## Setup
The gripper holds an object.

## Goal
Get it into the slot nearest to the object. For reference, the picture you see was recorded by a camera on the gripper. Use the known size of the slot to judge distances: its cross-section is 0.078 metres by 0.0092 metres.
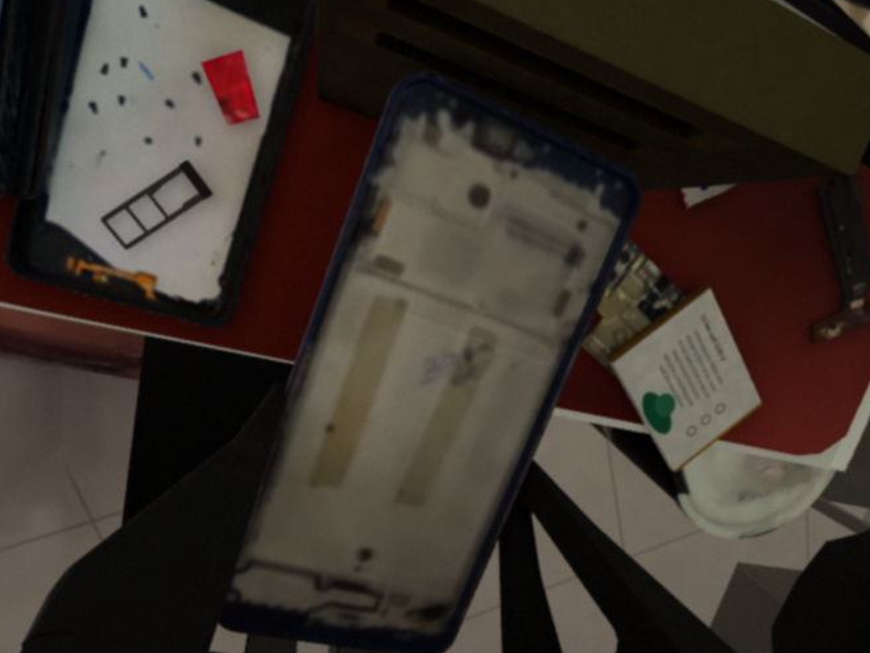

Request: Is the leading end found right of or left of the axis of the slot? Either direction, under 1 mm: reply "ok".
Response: right

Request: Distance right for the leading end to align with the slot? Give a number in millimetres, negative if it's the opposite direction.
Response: -6.7
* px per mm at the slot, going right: 3.8
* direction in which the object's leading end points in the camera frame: [0.36, -0.93, -0.12]
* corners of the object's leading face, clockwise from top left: (421,61), (644,175), (625,177), (414,71)

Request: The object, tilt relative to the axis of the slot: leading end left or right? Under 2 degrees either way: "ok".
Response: right

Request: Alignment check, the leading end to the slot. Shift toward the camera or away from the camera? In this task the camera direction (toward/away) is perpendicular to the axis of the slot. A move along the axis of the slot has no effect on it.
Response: toward

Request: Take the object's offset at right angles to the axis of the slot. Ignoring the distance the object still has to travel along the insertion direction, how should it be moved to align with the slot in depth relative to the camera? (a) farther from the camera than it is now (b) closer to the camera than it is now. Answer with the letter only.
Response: b
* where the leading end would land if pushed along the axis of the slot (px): (540,107)
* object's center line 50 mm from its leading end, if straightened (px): (474,302)
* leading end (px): (534,125)

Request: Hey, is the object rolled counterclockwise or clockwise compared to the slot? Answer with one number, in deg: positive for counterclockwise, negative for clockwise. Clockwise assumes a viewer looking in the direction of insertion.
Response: -1.0

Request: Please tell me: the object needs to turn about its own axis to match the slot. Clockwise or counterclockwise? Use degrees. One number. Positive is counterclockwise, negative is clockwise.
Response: 1.0

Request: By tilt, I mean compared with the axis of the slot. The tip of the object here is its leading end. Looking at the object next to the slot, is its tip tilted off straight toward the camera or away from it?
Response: Its tip is tilted off away from the camera.

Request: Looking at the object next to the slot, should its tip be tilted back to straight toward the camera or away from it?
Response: Its tip should be tilted back toward the camera.
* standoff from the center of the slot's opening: 4.9 mm
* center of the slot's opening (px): (517,97)
